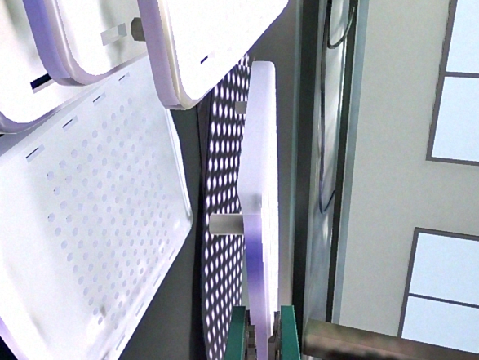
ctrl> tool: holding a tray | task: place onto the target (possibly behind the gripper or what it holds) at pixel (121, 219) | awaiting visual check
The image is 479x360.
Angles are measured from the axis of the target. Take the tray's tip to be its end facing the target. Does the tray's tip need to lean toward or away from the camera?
It needs to lean away from the camera.

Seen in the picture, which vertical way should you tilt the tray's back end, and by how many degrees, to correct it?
Down, 9°

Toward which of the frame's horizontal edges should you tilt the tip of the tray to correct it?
Toward the top edge

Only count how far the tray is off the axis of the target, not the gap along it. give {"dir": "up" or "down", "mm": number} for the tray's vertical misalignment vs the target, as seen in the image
{"dir": "up", "mm": 2.2}

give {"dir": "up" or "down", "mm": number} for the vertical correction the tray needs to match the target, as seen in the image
{"dir": "down", "mm": 2.2}

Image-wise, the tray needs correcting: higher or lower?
Lower

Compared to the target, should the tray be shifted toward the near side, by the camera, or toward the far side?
Toward the near side, 16.6 mm.

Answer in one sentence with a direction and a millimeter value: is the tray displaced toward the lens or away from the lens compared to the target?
It is displaced 16.6 mm away from the lens.

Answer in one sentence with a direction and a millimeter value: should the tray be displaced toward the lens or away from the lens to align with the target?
It should be displaced 16.6 mm toward the lens.
